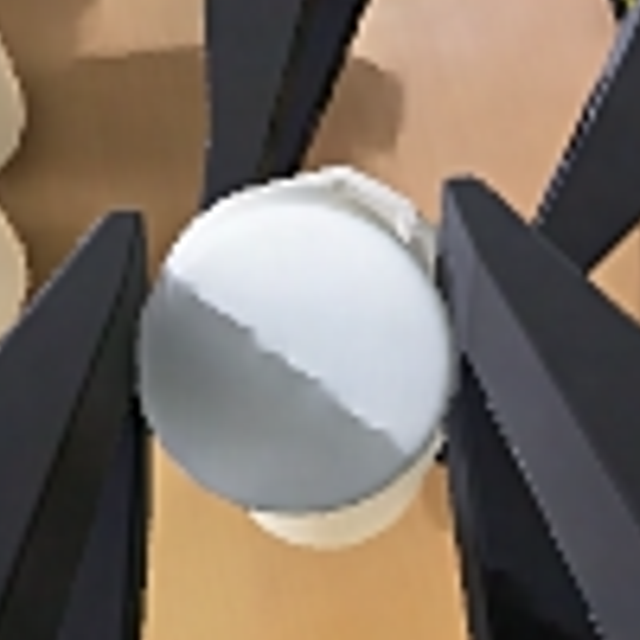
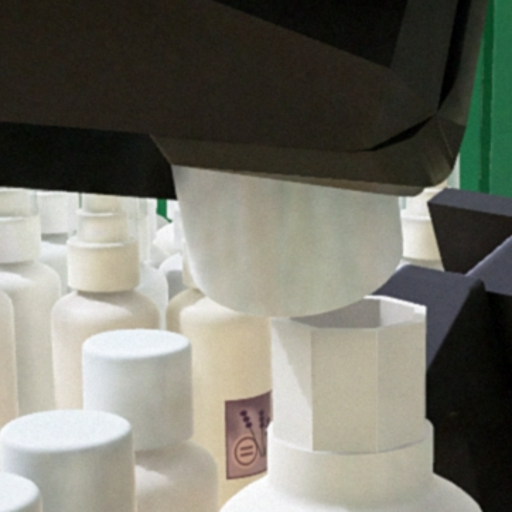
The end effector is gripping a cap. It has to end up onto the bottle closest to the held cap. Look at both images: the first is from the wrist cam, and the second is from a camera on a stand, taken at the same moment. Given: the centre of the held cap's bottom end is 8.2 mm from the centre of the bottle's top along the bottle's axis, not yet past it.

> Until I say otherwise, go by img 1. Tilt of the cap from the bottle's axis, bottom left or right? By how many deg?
1° left
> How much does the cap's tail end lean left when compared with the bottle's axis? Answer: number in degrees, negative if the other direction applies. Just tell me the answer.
-1
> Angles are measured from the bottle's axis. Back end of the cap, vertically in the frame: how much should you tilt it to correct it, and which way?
23°, up
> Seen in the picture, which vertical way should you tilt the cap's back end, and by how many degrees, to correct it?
Up, 23°
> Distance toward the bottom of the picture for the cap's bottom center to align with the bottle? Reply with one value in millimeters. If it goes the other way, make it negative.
-8
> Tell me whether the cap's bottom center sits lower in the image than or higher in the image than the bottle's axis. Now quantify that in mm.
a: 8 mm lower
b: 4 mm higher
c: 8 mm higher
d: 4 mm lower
a
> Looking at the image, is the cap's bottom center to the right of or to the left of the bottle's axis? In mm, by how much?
4 mm left
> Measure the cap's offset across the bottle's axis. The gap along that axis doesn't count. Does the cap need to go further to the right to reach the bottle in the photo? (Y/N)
Y
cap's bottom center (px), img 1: x=292, y=319
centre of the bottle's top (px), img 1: x=332, y=259
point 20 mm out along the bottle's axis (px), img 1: x=336, y=193
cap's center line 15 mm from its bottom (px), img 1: x=294, y=348
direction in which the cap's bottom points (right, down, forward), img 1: [-0.03, 0.07, 1.00]
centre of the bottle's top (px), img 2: x=351, y=312
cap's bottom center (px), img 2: x=298, y=256
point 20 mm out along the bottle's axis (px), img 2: x=351, y=150
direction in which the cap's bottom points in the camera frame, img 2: [0.04, 0.78, 0.62]
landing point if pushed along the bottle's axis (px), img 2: x=298, y=324
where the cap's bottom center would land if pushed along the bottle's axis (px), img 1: x=292, y=340
